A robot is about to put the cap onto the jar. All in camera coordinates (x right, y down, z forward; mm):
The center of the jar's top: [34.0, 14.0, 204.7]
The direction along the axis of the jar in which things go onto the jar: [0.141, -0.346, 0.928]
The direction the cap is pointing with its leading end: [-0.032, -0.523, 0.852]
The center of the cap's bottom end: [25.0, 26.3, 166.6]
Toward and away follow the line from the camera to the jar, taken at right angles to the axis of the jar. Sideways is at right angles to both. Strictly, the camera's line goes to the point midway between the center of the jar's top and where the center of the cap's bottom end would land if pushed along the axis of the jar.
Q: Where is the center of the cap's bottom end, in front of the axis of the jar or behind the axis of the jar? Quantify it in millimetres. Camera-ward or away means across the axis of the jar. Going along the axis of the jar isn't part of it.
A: in front, 2.0 mm
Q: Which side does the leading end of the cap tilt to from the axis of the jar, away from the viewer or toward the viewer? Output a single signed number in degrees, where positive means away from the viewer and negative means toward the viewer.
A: -12
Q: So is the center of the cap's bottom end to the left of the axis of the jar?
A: yes
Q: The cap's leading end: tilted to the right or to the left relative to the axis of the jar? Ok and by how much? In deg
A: left, 9°
